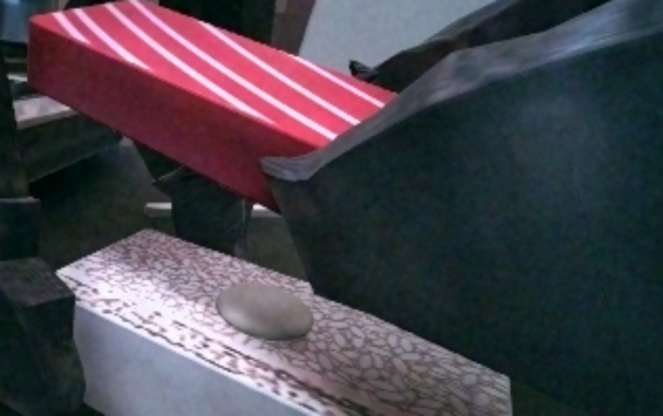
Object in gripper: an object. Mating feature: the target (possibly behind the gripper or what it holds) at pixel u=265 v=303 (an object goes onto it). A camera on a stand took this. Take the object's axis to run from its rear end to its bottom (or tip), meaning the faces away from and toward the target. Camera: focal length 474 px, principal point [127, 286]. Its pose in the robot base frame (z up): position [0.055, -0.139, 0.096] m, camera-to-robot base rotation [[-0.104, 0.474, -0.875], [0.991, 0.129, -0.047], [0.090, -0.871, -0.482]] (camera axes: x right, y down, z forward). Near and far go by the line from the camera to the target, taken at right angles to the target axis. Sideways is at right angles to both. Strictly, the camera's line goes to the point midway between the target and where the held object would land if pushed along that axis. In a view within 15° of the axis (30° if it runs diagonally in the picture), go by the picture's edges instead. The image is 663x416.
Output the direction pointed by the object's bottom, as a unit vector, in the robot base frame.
[-0.26, -0.08, -0.96]
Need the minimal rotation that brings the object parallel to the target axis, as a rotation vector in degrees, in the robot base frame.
[4, -15, 0]
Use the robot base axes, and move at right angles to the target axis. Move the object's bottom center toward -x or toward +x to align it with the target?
-x
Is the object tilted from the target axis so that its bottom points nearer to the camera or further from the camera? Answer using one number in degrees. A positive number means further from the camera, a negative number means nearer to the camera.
14
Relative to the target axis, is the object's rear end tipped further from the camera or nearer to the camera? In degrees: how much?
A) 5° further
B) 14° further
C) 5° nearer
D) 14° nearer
D
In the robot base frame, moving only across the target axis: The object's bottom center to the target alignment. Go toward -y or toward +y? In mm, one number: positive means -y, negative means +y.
-3
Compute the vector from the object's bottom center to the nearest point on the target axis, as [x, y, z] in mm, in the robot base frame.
[-1.1, 3.2, 0.0]
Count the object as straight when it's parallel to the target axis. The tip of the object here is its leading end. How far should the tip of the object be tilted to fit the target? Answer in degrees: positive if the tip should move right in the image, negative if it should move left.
+8°
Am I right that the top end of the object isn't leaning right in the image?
No
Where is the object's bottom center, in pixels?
[282, 163]
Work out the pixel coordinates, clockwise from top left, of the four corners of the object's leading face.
[24, 86], [126, 55], [594, 256], [592, 377]
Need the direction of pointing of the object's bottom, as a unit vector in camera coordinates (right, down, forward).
[-0.14, 0.71, 0.69]
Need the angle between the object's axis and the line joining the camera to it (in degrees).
64°
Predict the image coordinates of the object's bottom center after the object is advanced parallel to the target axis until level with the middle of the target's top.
[246, 304]
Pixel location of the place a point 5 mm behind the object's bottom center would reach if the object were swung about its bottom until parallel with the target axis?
[291, 125]
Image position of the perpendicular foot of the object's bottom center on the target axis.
[303, 163]
